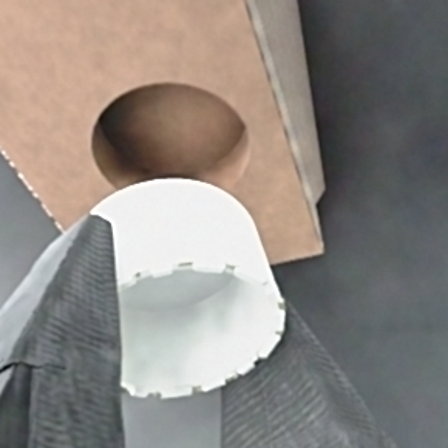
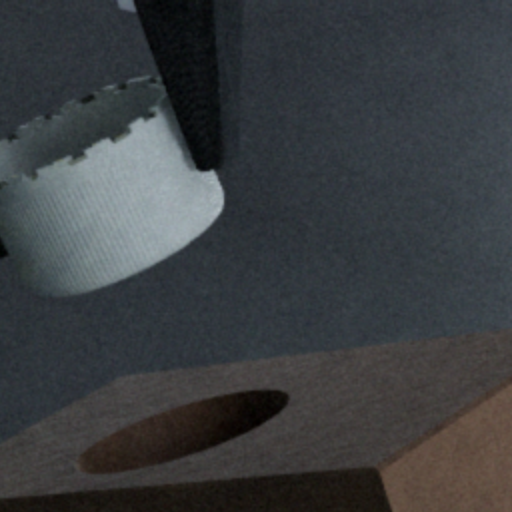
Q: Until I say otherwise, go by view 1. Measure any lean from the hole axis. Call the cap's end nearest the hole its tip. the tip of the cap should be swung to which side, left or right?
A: right
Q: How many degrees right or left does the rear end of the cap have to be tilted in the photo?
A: 10° left.
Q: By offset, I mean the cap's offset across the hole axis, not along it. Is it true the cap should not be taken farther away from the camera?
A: No
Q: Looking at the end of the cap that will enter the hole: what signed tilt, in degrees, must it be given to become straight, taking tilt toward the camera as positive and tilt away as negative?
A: 4°
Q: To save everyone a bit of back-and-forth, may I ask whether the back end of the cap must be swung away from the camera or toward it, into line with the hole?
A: Away
